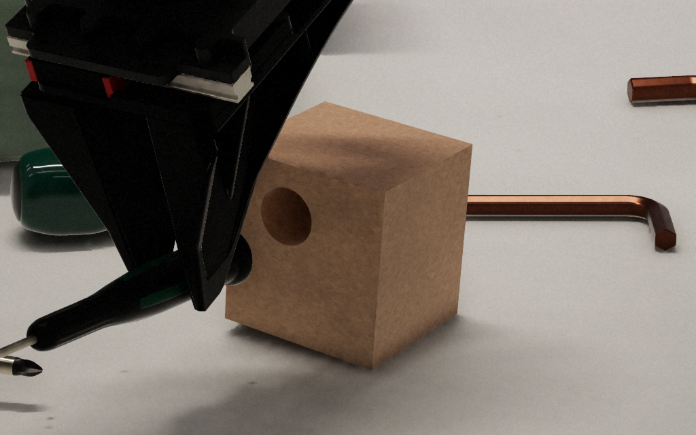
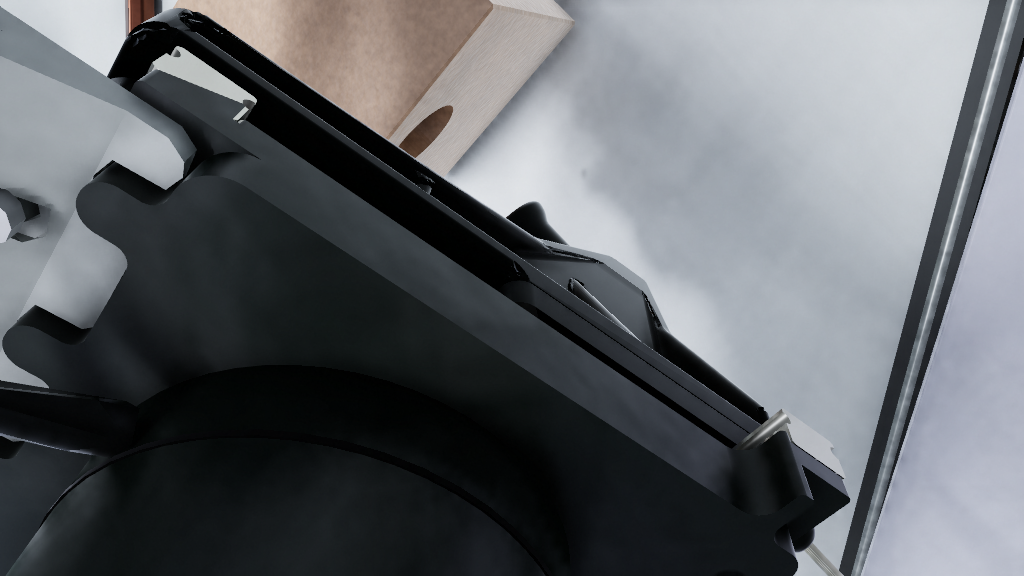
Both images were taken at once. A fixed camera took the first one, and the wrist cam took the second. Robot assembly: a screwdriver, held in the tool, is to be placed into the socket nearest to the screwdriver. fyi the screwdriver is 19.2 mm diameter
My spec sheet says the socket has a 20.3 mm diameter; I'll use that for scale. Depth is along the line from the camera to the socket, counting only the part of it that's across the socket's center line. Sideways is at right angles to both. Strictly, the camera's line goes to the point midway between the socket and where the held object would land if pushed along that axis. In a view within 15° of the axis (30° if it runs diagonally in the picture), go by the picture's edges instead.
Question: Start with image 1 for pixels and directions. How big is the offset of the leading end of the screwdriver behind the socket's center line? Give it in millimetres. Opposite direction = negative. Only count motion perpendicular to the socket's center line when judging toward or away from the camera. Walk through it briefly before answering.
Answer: Image 1: leading end at (231, 254), socket at (286, 216)
Image 2: leading end at (504, 225), socket at (421, 138)
Let g be the gap along the axis, d the offset away from image 1's camera, and s the offset downward in image 1
s ≈ 2.5 mm
In image 1 it looks 21.4 mm out along the axis: 0.64 g + 0.77 d = 21.4
In image 2 it looks 27.8 mm out along the axis: 0.97 g + 0.22 d + 0.13 s = 27.8
Solving: g = 27.1 mm, d = 5.2 mm
So: 5.2
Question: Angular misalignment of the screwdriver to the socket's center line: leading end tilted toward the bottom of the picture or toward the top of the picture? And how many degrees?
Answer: Down, 3 degrees
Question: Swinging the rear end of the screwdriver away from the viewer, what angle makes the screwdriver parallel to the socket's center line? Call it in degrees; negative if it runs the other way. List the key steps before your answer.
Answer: Leading end at (231, 254)
50 mm back along its center line: (136, 295)
If it were straight, that would be at (134, 307)
The difference has a component of 6.7 px toward the viewer
At about 2.37 px/mm, that's 6.7 / 2.37 = 2.8 mm
Its rear end leans asin(2.8 / 50) = 3° that way, so its leading end points away from the viewer
So: 3
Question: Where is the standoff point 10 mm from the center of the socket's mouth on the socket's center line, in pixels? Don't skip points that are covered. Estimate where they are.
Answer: (268, 225)
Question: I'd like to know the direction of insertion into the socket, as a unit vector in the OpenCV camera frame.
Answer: [0.55, -0.30, 0.78]
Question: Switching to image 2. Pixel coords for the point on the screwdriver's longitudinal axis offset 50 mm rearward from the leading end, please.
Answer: (653, 382)
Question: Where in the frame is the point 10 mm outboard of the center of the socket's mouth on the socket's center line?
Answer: (451, 168)
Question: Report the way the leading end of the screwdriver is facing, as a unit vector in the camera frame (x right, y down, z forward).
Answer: [-0.68, -0.72, 0.13]
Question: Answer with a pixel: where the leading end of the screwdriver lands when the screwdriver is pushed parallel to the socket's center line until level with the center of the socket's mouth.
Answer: (424, 143)
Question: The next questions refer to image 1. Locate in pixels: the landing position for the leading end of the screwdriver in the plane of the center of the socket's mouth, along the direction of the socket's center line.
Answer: (279, 228)
